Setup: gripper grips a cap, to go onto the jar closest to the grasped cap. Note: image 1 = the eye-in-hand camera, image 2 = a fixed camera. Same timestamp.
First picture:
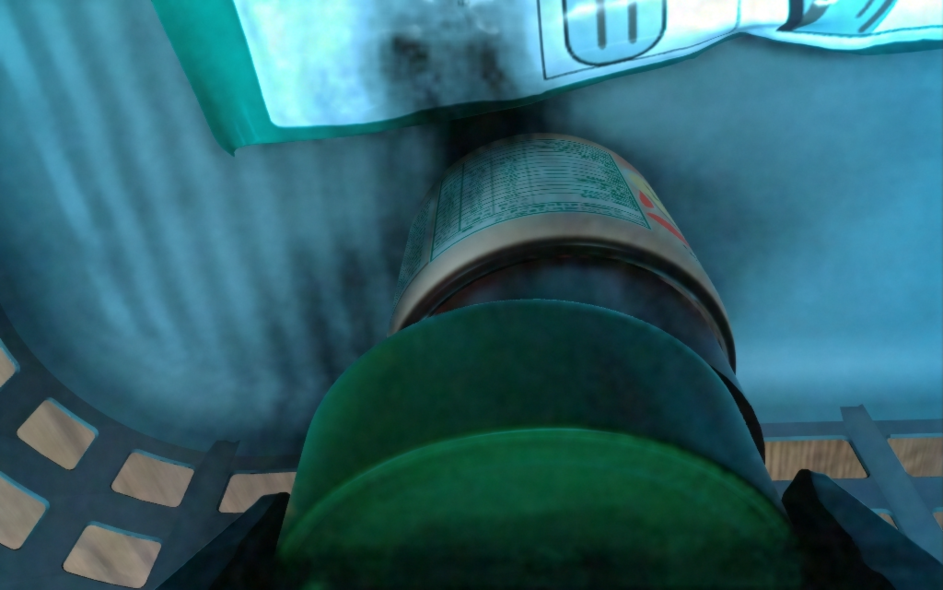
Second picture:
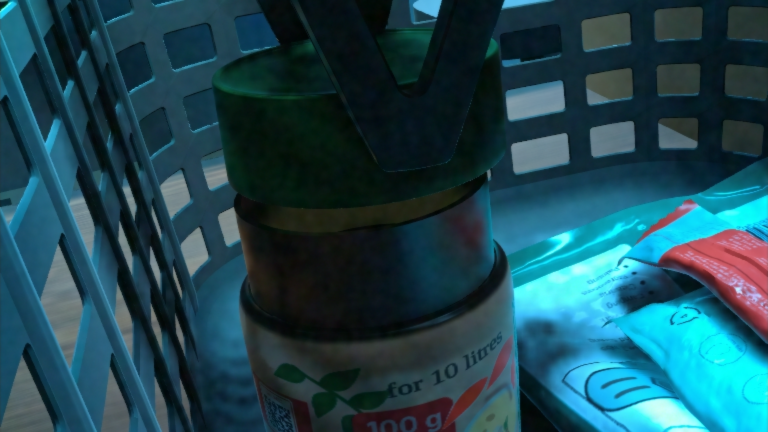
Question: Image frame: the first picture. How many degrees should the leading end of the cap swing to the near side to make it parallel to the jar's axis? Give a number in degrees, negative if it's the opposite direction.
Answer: 1
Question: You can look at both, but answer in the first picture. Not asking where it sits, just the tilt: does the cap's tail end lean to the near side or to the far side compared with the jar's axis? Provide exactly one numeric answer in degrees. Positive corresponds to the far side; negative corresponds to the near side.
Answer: -1
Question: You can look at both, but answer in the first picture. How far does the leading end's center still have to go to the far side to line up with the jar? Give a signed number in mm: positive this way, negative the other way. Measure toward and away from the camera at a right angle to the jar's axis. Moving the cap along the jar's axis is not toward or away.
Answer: 4.5
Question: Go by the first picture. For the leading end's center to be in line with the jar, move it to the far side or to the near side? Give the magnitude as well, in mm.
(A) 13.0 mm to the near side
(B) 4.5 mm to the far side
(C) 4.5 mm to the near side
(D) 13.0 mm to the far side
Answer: B
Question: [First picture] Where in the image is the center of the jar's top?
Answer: (575, 486)
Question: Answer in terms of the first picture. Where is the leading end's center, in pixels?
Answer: (523, 487)
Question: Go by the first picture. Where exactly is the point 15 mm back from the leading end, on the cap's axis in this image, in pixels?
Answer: (530, 570)
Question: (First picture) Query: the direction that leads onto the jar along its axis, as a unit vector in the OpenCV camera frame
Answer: [0.00, -0.52, 0.85]
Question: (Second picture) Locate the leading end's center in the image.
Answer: (366, 155)
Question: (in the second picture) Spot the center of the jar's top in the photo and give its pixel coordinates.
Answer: (360, 182)
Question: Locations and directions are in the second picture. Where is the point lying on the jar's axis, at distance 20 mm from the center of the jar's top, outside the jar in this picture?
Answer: (348, 99)
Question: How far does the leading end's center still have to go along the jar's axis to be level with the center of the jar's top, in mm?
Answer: 3.2 mm
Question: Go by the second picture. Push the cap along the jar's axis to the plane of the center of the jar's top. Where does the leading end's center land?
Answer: (368, 168)
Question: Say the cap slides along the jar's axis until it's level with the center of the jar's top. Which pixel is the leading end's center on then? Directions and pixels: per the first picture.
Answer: (522, 471)
